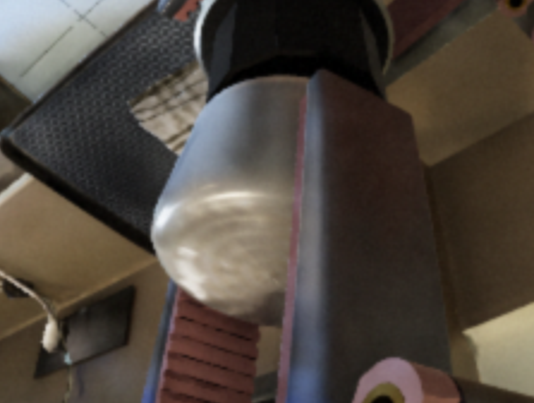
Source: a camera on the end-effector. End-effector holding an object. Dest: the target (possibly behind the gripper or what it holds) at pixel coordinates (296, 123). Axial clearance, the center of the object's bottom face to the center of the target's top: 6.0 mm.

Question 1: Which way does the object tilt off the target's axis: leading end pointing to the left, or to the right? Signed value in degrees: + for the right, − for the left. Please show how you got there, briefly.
Leading end at (294, 157)
30 mm back along its center line: (270, 274)
If it were straight, that would be at (295, 275)
The difference has a component of 24.8 px to the left
At about 5.5 px/mm, that's 24.8 / 5.5 = 4.5 mm
Its back end leans asin(4.5 / 30) = 9° that way, so its leading end points to the right
So: 9
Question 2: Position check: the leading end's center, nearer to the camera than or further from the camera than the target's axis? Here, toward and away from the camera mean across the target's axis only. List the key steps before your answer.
Leading end at (294, 157), target at (296, 123)
Gap along the axis ≈ 6.0 mm
Pushed straight on, it lands at (294, 138)
Its miss has a component of 14.5 px further from the camera
Scale that way ≈ 3.36 px/mm
Offset = 14.5 / 3.36 = 4.3 mm
So: further
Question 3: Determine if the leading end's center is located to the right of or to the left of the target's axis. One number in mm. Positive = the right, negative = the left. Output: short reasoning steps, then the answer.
Leading end at (294, 157), target at (296, 123)
Gap along the axis ≈ 6.0 mm
Pushed straight on, it lands at (294, 138)
Its miss has a component of 2.6 px to the left
Scale that way ≈ 4.59 px/mm
Offset = 2.6 / 4.59 = 0.6 mm
So: -0.6
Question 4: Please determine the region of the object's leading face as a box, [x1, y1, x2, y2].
[192, 74, 399, 224]
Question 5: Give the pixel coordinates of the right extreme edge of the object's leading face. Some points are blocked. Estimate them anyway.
(398, 166)
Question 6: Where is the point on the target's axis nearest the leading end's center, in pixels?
(296, 143)
